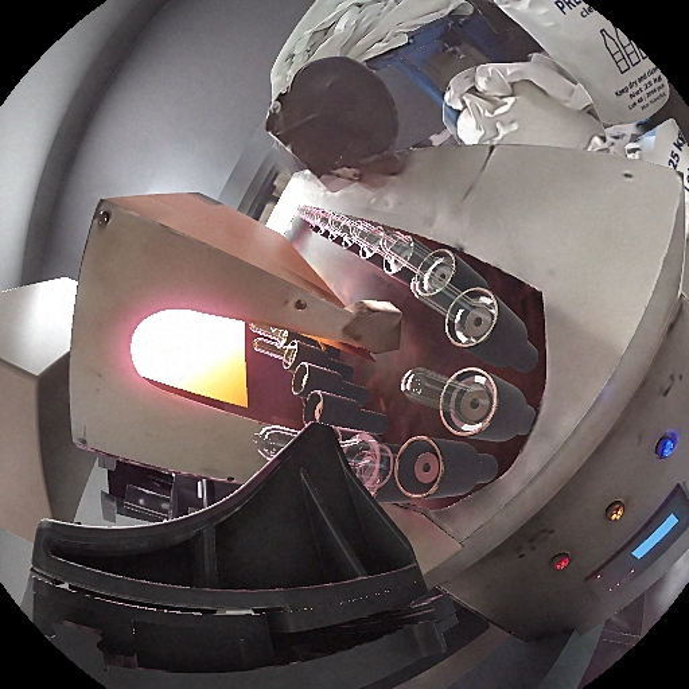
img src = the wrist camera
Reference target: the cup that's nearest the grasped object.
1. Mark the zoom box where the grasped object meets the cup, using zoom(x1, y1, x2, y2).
zoom(210, 240, 520, 550)
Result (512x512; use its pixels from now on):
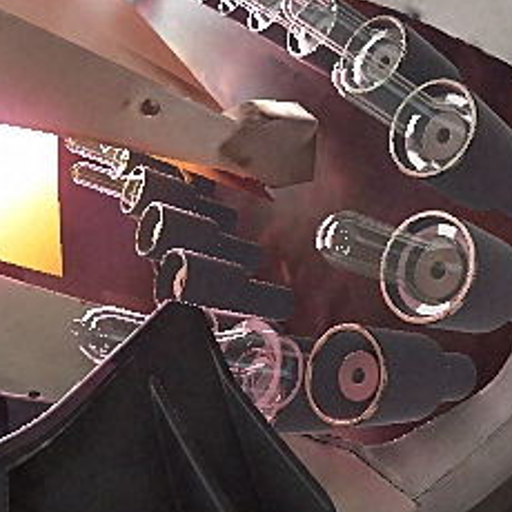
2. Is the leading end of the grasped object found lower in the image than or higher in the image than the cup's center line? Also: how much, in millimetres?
Lower, 0.5 mm
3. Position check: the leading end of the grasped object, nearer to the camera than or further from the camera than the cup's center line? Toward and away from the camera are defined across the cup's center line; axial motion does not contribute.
Further
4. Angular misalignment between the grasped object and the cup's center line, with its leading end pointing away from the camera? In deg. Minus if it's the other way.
+1
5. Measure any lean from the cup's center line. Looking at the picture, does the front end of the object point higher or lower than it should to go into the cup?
lower
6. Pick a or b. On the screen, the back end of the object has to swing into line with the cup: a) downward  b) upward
a
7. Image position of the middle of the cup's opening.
(342, 375)
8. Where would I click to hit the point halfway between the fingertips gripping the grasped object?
(164, 323)
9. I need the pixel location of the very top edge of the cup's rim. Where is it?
(345, 330)
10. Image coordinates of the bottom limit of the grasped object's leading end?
(269, 409)
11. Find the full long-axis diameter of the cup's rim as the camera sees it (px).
90 px
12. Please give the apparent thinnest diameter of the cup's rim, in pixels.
70 px
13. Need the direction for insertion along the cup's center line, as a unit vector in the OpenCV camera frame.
[0.81, 0.31, 0.49]
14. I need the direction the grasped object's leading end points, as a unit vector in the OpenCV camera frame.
[0.79, 0.38, 0.48]
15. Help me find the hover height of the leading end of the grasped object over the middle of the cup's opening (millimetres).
28.6 mm
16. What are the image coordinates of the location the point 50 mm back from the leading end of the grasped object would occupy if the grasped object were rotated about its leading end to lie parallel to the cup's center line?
(136, 356)
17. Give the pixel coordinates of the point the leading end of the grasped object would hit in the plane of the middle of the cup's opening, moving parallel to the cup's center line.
(333, 376)
